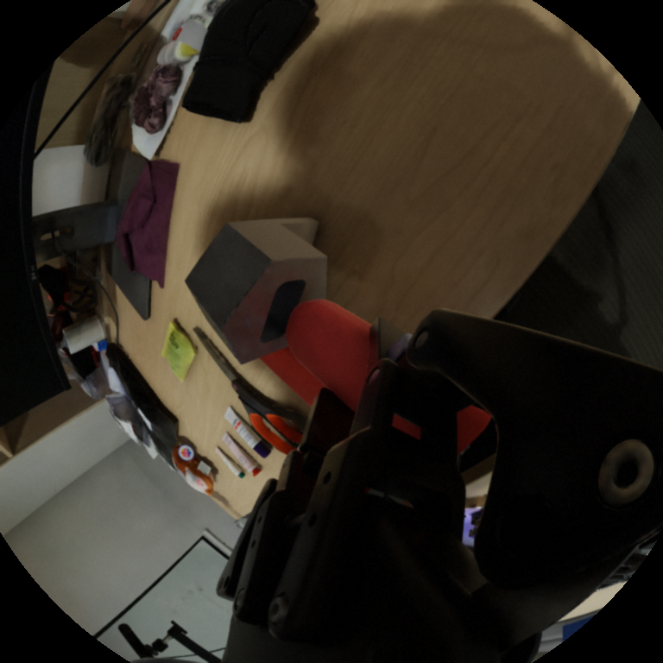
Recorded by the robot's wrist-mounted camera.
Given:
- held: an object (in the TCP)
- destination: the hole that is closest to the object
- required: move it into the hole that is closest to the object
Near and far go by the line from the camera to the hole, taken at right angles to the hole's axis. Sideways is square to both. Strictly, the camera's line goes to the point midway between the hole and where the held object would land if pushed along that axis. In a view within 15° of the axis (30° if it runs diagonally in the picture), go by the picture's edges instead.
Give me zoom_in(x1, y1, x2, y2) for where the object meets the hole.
zoom_in(190, 180, 510, 500)
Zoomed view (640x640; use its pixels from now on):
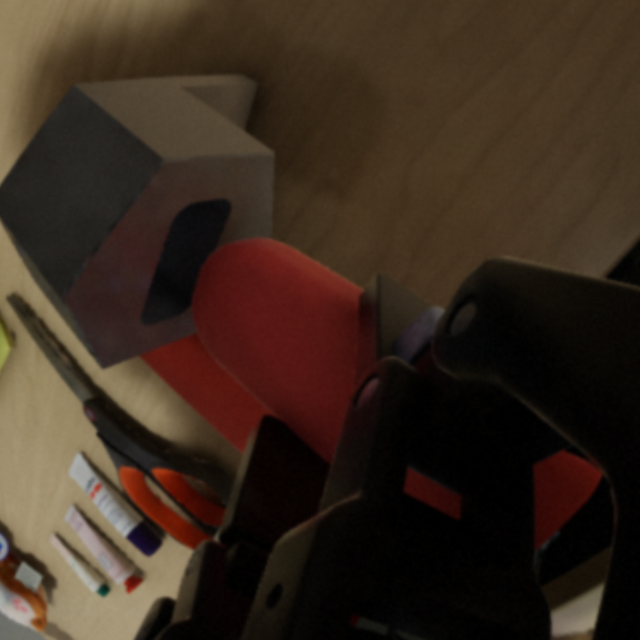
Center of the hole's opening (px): (184, 265)
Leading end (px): (212, 275)
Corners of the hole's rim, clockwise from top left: (177, 205), (237, 196), (190, 311), (136, 330)
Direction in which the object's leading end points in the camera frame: [-0.74, -0.54, 0.39]
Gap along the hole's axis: 3 mm
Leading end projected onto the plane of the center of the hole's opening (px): (206, 269)

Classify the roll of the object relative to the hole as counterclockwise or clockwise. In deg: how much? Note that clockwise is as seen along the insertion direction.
Clockwise, 1°

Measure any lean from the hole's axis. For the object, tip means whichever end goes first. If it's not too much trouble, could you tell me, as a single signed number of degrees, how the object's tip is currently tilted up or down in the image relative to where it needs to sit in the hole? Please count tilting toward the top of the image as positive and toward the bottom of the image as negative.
-5°

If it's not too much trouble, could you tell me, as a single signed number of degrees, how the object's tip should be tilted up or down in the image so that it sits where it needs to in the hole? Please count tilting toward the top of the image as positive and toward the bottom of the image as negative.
+5°

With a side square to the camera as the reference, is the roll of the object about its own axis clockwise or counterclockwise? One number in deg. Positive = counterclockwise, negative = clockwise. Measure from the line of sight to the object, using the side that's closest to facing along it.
34

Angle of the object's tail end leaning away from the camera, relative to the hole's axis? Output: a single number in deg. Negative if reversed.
-3

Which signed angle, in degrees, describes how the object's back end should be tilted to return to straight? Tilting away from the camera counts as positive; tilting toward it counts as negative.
+3°

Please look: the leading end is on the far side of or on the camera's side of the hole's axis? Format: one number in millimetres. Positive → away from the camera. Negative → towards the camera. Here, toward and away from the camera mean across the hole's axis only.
10

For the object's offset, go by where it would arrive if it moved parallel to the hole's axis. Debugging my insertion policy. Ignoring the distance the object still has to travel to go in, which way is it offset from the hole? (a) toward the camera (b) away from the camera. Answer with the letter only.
b

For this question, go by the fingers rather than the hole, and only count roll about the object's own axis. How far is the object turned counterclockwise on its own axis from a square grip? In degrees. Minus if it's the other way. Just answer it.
7
